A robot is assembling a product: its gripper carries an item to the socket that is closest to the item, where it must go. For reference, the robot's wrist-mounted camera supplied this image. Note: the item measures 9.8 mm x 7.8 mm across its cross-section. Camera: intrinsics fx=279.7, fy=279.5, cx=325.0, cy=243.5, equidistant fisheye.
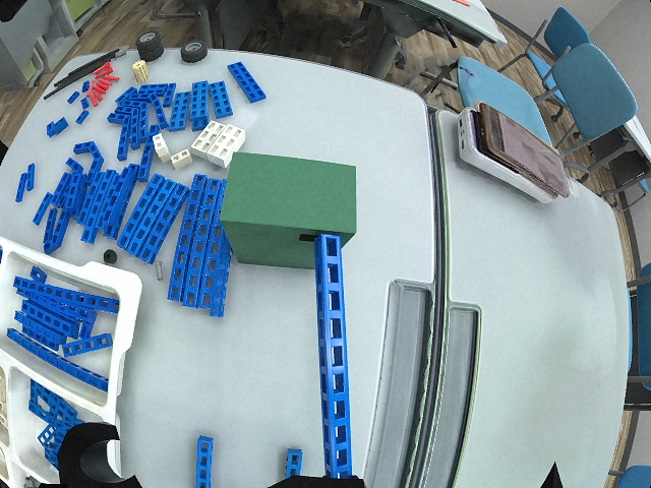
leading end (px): (327, 237)
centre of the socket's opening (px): (311, 238)
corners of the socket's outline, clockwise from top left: (300, 233), (326, 236), (322, 242), (298, 240)
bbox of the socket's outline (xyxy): [298, 233, 326, 242]
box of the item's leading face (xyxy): [313, 233, 340, 240]
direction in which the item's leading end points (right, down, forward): [-0.05, -0.95, 0.30]
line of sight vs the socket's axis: 72°
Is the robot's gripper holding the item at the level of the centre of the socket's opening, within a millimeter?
yes
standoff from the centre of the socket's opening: 0.09 cm
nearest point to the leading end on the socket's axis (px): (311, 240)
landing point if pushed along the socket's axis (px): (327, 235)
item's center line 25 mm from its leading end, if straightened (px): (325, 292)
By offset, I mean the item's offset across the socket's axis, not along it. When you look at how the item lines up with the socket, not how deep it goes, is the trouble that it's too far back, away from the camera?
No
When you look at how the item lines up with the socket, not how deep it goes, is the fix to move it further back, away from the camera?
Yes
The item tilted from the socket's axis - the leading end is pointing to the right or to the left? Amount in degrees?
left, 5°
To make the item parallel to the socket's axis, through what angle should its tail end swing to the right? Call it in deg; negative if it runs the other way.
-5
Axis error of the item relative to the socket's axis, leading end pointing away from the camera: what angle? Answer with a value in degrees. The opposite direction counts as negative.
0
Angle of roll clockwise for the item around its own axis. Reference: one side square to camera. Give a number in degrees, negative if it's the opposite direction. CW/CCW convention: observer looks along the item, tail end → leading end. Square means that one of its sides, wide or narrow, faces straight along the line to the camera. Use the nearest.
27
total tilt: 5°
